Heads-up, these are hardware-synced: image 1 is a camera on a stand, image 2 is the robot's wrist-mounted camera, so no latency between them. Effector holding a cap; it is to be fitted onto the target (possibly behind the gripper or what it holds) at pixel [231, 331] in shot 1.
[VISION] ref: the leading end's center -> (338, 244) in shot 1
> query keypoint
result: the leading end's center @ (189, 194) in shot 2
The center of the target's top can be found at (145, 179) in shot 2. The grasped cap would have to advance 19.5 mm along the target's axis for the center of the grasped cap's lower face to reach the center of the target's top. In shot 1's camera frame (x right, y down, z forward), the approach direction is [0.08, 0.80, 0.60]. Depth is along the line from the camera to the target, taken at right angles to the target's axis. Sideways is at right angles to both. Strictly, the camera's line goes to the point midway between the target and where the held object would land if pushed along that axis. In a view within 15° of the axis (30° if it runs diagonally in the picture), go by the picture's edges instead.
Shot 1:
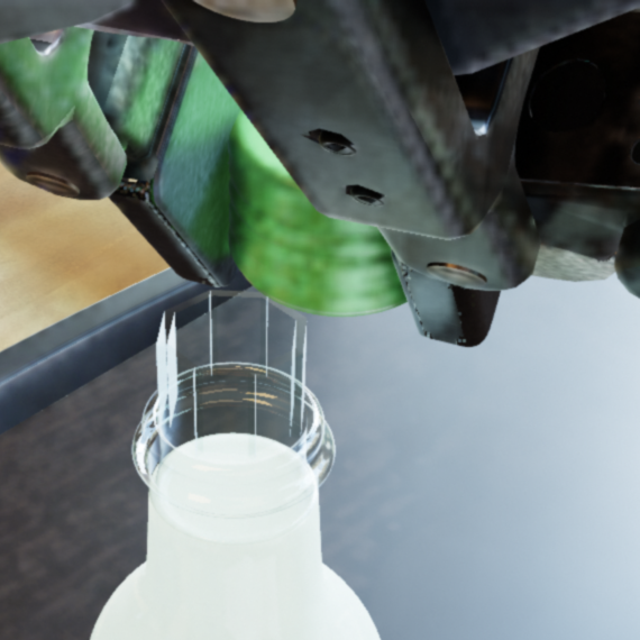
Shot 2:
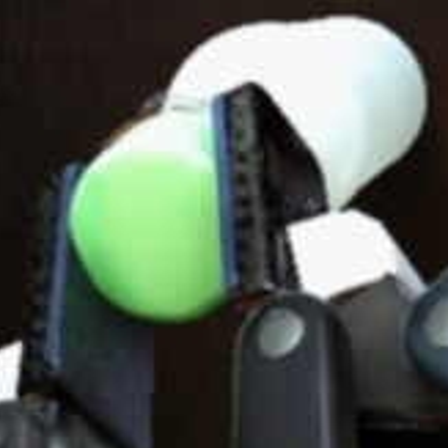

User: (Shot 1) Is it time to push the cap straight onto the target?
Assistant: No. Swing the cap's rear end 9° away from the camera, pivoting on its leading end. Move the cap 13 mm left and 9 mm away from the camera. Then slide it straight on.
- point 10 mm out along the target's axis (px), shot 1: (230, 268)
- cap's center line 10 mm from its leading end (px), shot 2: (170, 215)
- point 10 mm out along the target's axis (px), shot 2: (120, 189)
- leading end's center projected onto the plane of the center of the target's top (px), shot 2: (231, 172)
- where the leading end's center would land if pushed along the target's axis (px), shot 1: (332, 376)
